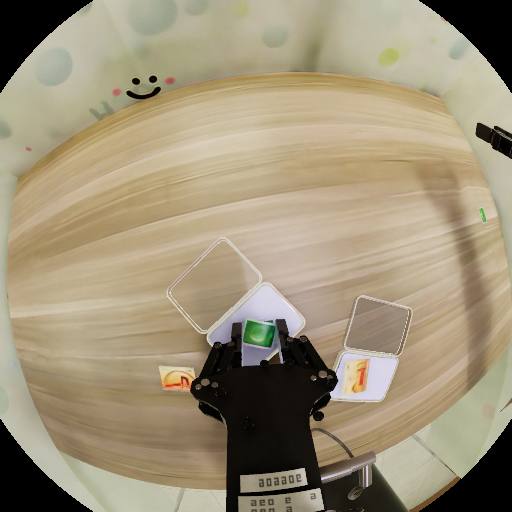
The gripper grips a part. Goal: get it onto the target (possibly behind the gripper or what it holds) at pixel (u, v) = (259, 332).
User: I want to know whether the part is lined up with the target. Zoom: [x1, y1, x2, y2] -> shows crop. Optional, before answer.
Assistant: [210, 270, 310, 370]
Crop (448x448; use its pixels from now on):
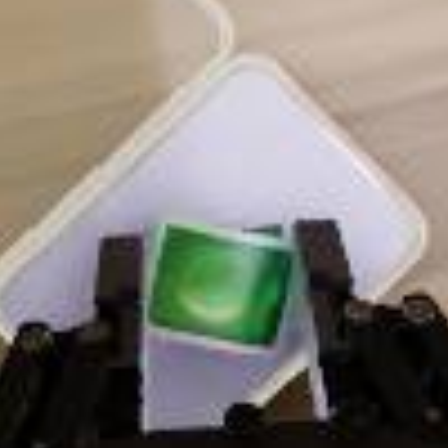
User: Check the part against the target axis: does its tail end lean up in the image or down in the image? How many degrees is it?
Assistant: Hard to tell from this view: probably between 12 degrees up and 20 degrees down. A closer look or another angle would help.
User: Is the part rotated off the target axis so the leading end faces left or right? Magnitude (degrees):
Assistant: Hard to tell from this view: somewhere between 25 degrees left and 7 degrees right. I'd look again from closer, or from another side.
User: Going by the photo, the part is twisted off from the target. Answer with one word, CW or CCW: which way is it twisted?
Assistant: CW
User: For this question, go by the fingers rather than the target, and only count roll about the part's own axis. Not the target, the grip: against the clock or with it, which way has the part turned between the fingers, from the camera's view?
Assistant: with
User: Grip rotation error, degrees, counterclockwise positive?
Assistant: -16°
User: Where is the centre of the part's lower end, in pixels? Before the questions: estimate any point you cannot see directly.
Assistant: [220, 286]
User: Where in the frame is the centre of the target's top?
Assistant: [222, 281]
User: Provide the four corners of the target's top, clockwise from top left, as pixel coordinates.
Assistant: [141, 229], [289, 213], [301, 329], [156, 345]
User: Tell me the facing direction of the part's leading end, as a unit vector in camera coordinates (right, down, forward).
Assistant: [-0.01, 0.16, 0.99]
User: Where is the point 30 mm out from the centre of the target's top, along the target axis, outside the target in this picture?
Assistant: [225, 319]
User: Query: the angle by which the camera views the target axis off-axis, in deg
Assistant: 13 degrees
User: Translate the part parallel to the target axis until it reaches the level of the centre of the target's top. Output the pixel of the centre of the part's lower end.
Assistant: [220, 282]
